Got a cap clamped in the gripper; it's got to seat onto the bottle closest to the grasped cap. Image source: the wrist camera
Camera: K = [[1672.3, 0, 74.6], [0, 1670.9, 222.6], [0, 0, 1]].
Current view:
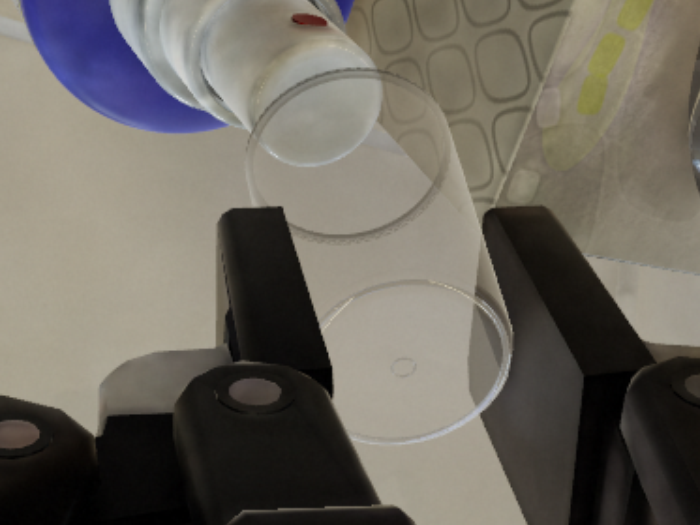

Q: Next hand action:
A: Tilt the cap's rear end 11° to the right and 9° toward the top of the picture, pivoting on its leading end. Shift the cap 3.0 mm toward the top of the picture. Then guide it straight on.

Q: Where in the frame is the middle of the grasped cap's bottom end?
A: (347, 157)

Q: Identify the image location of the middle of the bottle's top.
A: (318, 106)

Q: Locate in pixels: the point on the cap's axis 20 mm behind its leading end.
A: (375, 262)

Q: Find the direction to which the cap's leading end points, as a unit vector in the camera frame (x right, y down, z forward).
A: [-0.01, -0.57, 0.82]

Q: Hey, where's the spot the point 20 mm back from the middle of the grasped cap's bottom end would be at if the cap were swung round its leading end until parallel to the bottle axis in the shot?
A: (415, 233)

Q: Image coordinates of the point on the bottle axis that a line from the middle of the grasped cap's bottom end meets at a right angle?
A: (343, 132)

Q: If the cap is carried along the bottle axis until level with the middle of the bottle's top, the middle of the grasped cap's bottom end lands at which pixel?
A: (323, 129)
